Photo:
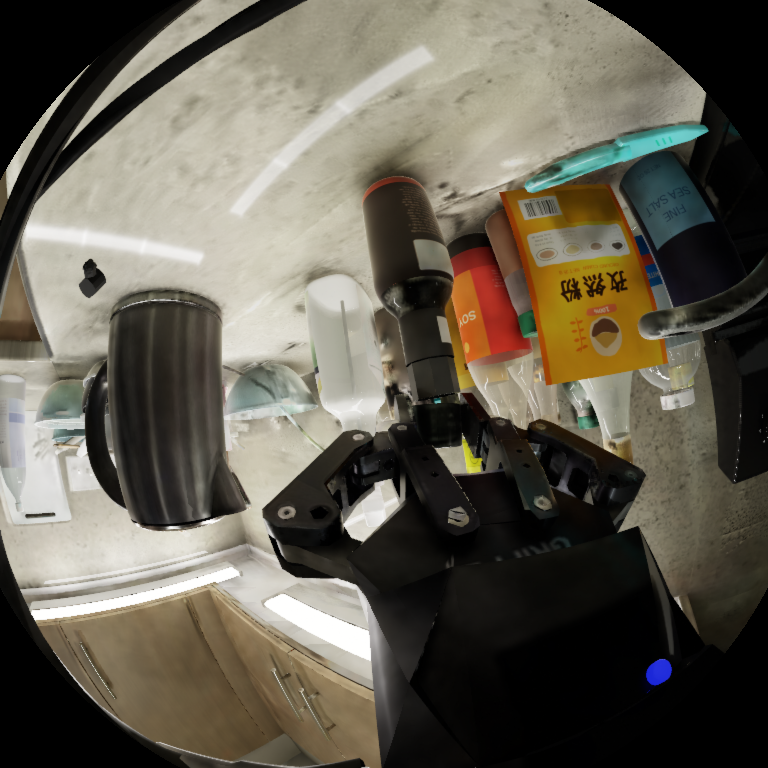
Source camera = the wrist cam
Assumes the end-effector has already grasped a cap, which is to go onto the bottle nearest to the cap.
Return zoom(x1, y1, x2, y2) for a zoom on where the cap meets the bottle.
zoom(380, 370, 480, 470)
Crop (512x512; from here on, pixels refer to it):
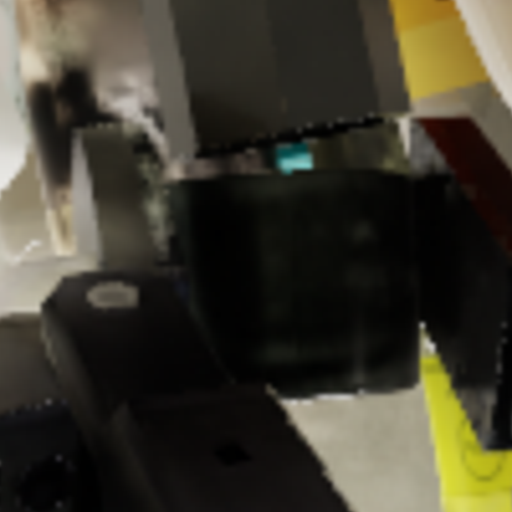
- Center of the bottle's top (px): (291, 138)
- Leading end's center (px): (268, 186)
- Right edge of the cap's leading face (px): (415, 175)
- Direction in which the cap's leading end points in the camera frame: [-0.04, -0.98, 0.18]
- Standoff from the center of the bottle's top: 4.9 mm
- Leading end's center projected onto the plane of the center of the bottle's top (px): (260, 144)
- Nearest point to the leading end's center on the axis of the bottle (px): (299, 180)
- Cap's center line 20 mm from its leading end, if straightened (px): (299, 357)
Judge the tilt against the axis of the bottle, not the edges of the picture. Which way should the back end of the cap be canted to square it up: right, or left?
It should be canted right.
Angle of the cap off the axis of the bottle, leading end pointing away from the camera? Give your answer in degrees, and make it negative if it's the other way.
4
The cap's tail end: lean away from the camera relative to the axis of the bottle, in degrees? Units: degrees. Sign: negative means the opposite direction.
-4
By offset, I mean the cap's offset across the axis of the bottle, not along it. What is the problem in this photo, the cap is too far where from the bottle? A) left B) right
A
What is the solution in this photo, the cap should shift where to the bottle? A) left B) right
B
